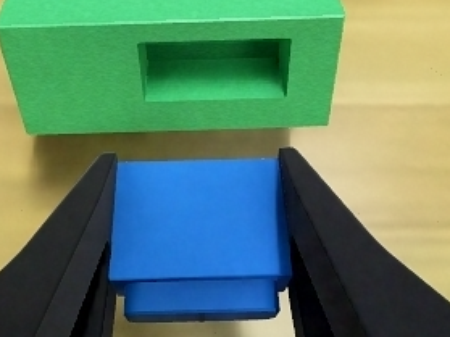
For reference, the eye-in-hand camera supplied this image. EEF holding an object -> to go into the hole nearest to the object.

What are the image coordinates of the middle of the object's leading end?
(198, 174)

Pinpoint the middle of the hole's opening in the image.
(214, 71)

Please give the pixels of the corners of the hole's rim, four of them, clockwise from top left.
(136, 42), (291, 38), (286, 97), (143, 101)

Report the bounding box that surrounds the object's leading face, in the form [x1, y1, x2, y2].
[114, 157, 281, 188]

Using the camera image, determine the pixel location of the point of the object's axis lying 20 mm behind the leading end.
(201, 291)

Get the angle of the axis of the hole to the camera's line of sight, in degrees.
46°

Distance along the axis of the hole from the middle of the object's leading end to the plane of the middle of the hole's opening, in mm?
29 mm

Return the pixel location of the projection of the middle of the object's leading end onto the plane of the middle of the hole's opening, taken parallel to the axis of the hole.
(196, 66)

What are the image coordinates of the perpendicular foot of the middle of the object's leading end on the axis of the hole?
(221, 178)

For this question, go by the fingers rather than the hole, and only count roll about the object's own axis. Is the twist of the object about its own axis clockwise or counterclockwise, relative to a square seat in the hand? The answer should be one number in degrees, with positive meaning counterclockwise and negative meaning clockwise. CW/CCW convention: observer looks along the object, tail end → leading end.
-1

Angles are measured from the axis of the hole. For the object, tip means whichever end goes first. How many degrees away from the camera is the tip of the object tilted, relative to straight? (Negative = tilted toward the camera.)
-16°

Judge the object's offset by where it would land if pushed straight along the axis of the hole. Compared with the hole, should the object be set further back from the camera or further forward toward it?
Further back

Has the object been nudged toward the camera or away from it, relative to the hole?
Toward it

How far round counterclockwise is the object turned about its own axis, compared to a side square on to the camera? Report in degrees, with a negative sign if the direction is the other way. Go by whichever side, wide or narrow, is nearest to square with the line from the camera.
0

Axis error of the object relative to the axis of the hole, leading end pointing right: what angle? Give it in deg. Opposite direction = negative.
0

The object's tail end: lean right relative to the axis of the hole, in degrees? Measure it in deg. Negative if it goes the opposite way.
0

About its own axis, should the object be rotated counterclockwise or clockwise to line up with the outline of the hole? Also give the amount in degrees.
counterclockwise, 1°

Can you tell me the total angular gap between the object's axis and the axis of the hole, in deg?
16°
